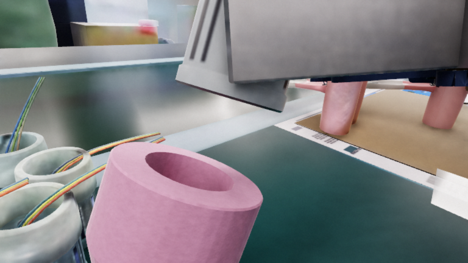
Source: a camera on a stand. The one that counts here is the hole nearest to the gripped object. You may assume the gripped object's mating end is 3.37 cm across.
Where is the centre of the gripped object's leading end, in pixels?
(229, 97)
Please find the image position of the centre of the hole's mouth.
(191, 169)
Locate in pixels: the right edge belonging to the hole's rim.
(234, 184)
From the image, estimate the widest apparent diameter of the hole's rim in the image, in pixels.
93 px
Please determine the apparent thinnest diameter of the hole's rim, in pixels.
28 px
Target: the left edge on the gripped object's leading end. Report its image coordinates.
(175, 81)
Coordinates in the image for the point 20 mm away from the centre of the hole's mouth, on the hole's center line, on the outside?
(209, 119)
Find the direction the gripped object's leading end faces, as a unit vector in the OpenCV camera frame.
[-0.28, 0.95, 0.13]
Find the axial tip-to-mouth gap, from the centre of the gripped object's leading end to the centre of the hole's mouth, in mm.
30.1 mm
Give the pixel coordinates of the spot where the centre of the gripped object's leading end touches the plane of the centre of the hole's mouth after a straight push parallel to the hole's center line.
(197, 186)
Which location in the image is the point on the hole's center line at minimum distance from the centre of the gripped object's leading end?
(218, 93)
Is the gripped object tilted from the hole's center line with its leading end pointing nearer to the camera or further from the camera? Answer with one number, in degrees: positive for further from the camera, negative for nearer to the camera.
0.6
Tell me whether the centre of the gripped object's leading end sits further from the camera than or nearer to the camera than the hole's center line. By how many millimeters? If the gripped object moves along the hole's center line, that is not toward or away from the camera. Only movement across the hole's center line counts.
Nearer, 14.8 mm
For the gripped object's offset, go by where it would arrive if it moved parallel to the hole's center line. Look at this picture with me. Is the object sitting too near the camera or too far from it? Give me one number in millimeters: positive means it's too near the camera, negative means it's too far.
+14.8 mm
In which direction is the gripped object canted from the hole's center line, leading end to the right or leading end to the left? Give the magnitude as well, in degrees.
Right, 3.4 degrees
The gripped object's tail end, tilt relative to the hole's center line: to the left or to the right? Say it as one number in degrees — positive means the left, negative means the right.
3.4
